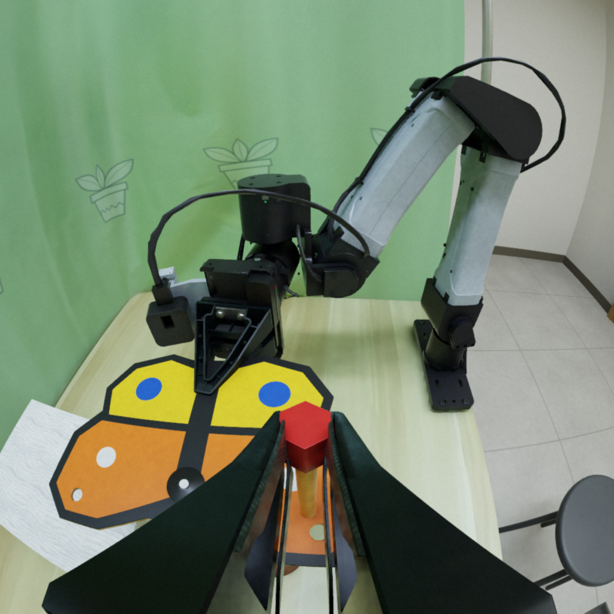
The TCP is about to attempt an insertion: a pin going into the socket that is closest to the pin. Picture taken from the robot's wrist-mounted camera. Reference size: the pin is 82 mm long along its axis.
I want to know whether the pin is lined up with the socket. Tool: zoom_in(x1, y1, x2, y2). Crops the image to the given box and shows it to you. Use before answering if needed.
zoom_in(260, 460, 360, 560)
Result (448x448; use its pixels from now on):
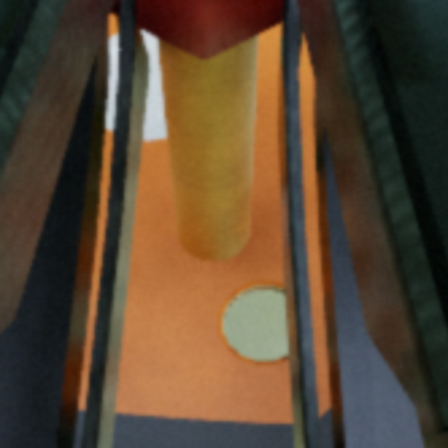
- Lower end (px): (213, 233)
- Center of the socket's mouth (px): (264, 322)
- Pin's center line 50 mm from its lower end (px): (208, 50)
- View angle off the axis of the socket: 10 degrees
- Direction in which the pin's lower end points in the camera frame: [0.01, 0.83, 0.56]
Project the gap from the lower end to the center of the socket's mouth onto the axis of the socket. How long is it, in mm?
Hard to tell when looking along the axis: about 4 to 23 mm. A look from the side would settle it.
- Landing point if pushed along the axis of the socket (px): (215, 254)
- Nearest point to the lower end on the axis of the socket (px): (265, 305)
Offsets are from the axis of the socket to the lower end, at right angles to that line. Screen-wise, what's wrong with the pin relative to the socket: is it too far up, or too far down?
It's too far up on the screen.
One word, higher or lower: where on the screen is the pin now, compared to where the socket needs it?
higher
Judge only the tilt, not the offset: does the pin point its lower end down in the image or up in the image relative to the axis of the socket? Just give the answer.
Down
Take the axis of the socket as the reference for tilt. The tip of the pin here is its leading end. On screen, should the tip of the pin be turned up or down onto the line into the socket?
up
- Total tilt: 4 degrees
